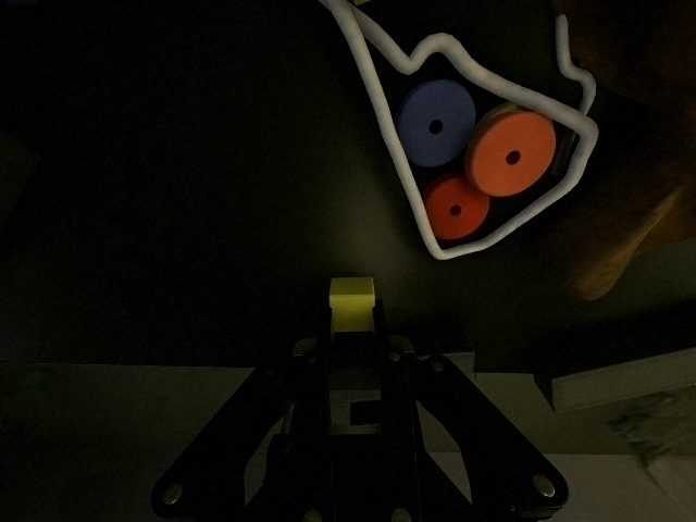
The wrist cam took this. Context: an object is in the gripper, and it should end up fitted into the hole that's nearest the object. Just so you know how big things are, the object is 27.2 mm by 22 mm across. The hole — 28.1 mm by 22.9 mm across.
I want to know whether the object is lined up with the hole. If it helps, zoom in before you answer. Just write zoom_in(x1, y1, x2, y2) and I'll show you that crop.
zoom_in(290, 270, 410, 390)
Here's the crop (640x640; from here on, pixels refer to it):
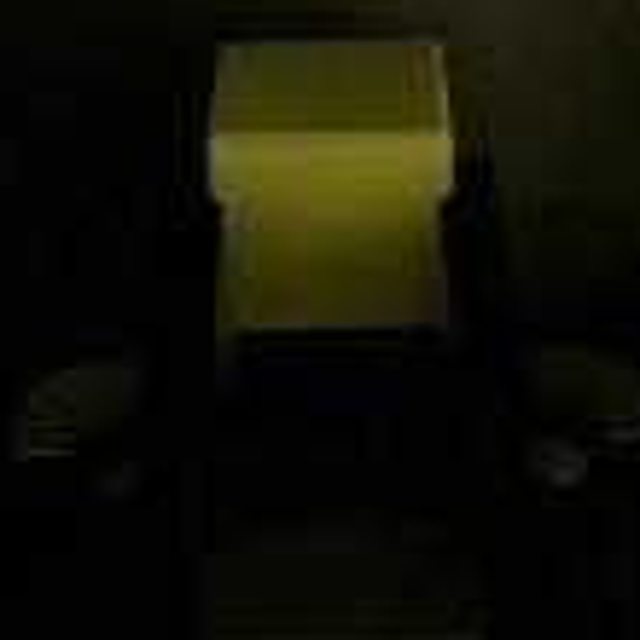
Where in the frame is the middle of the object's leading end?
(336, 273)
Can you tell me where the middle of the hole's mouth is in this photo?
(320, 360)
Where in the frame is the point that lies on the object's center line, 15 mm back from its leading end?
(332, 174)
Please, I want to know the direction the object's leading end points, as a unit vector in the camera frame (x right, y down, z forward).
[0.04, 0.89, 0.44]
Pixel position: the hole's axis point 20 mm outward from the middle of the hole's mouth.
(313, 240)
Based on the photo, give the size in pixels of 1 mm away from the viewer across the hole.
6.3
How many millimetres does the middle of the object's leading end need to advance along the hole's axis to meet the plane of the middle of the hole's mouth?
6.7 mm
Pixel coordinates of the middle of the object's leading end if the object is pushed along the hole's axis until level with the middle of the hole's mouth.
(338, 310)
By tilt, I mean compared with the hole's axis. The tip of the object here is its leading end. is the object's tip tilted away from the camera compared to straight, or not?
no
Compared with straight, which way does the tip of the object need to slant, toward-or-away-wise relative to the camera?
Away from the camera
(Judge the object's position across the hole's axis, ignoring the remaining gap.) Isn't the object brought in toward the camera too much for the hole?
No
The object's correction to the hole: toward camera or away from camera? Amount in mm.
Toward camera, 8.0 mm.
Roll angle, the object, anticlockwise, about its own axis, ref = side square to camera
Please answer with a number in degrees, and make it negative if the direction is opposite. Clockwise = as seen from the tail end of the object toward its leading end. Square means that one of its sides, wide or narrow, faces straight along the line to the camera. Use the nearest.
-2
